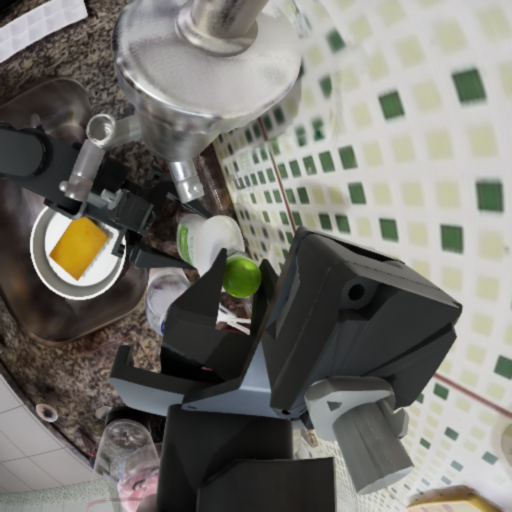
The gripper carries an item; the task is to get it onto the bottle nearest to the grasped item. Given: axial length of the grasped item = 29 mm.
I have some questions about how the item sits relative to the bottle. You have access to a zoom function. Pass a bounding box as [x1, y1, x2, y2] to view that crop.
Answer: [170, 220, 270, 320]
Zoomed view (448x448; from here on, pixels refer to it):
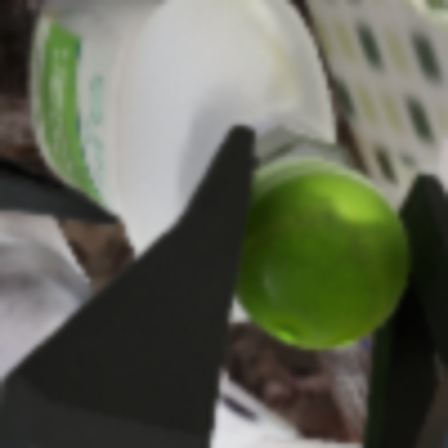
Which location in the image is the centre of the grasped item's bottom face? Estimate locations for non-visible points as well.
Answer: (301, 239)
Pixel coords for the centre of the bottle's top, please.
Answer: (307, 197)
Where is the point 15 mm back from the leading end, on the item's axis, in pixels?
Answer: (313, 253)
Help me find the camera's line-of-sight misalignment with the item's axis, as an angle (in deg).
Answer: 10
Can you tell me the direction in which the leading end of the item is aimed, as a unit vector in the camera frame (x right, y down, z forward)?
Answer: [-0.19, -0.07, 0.98]
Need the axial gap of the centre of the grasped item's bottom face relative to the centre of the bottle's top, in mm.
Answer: 12
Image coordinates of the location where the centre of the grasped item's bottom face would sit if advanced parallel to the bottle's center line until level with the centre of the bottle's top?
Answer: (279, 223)
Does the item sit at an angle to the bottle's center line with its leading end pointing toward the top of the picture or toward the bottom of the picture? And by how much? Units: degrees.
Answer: 6° down
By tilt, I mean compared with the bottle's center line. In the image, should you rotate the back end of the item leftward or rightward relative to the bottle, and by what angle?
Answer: Rightward, 12°
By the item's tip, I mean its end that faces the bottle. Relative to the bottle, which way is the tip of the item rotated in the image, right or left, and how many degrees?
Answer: Right, 12 degrees
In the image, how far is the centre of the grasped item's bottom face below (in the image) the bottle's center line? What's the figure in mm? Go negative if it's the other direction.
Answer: 4
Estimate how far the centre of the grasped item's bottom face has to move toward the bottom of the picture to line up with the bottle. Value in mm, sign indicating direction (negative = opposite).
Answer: -4
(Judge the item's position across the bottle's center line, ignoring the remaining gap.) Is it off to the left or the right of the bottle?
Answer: left
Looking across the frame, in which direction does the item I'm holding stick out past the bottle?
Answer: To the left.
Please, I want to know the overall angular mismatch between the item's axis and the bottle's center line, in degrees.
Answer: 14
